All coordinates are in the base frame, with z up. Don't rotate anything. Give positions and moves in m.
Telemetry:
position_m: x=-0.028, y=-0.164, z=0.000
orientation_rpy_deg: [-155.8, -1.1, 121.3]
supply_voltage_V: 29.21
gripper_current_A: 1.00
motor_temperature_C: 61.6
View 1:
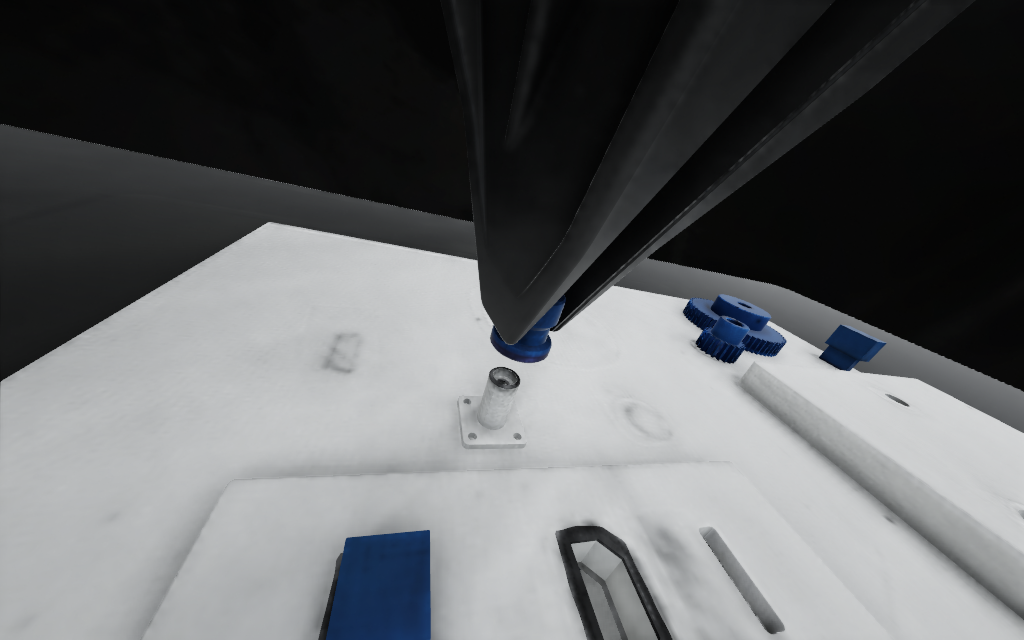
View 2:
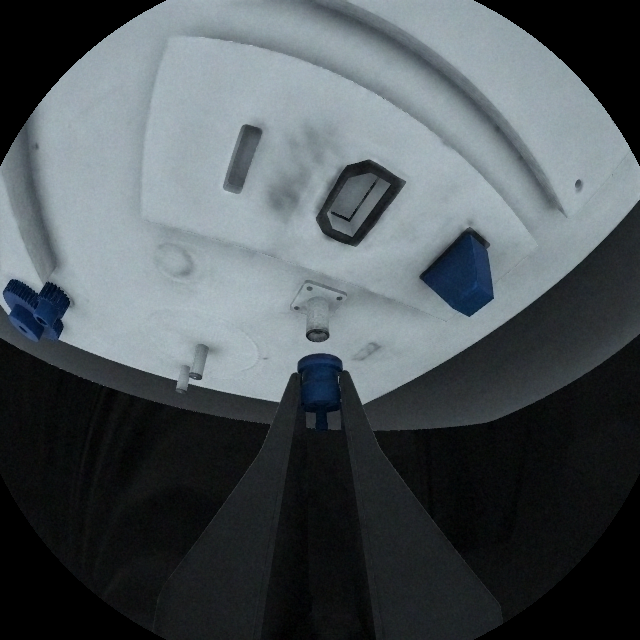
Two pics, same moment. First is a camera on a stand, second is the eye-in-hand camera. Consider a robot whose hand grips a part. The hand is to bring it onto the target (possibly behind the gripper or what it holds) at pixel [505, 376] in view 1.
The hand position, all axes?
x=-0.028, y=-0.164, z=0.000
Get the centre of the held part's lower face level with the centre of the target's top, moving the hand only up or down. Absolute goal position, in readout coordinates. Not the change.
x=-0.028, y=-0.164, z=-0.011
